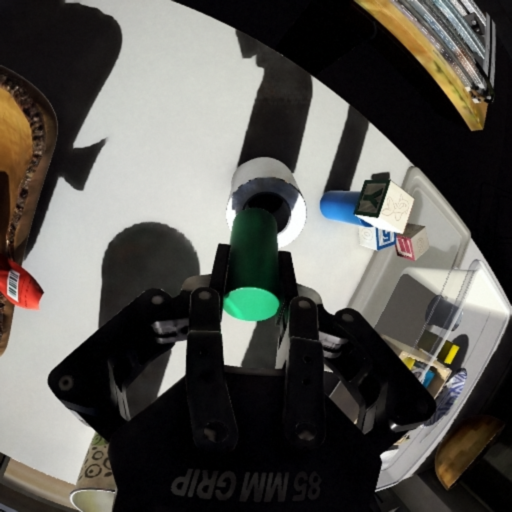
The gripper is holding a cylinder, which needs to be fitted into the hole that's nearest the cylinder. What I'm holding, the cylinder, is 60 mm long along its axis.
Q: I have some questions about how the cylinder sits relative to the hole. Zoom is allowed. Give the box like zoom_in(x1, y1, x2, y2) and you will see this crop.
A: zoom_in(180, 170, 350, 340)
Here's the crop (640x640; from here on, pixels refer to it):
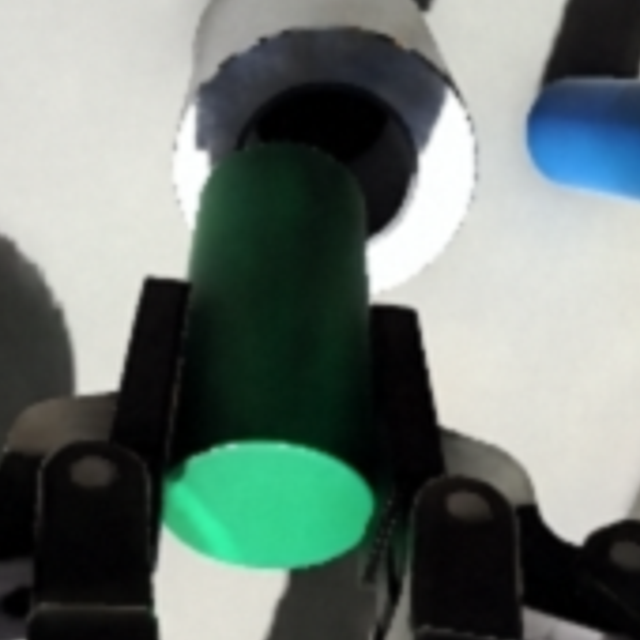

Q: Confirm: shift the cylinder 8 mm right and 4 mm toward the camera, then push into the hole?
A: No. Tilt the cylinder's back end 3 degrees right and 11 degrees toward the camera, pivoting on its leading end. Then make that move, and guide it straight in.
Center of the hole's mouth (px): (326, 173)
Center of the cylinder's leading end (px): (281, 211)
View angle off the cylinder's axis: 38 degrees
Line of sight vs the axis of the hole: 25 degrees
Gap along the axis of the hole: 6 mm
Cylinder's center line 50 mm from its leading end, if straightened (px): (280, 390)
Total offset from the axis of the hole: 9 mm
